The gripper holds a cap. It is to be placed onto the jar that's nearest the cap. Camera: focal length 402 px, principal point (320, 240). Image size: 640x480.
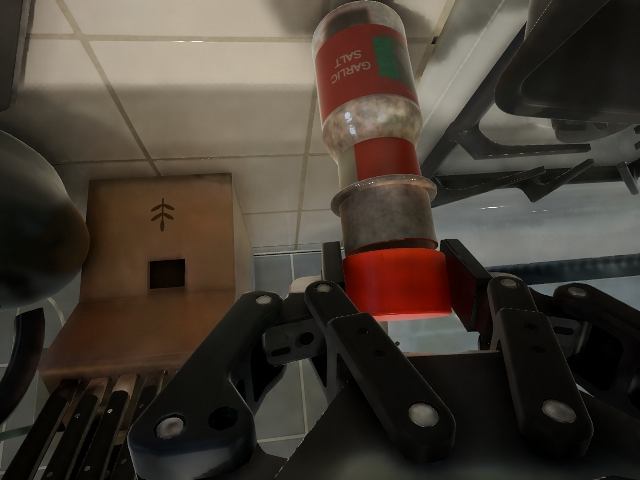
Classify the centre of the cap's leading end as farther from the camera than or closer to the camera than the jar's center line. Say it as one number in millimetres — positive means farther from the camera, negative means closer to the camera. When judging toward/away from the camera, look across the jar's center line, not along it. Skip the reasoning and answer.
2.3
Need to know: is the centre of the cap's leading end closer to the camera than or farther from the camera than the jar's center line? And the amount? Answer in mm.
2.3 mm farther
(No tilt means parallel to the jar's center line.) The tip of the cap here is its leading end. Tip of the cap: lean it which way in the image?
Left
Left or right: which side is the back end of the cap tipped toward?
Left
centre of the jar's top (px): (391, 252)
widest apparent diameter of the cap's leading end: 106 px
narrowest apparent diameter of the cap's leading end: 21 px
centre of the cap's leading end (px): (391, 260)
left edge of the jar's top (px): (345, 259)
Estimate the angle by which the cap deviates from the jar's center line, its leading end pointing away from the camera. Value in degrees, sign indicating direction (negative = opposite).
-2
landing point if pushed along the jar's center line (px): (390, 254)
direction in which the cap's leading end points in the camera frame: [-0.04, -0.97, 0.26]
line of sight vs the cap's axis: 79 degrees
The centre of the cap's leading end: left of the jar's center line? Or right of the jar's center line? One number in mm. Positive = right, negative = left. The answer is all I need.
-0.6
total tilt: 4 degrees
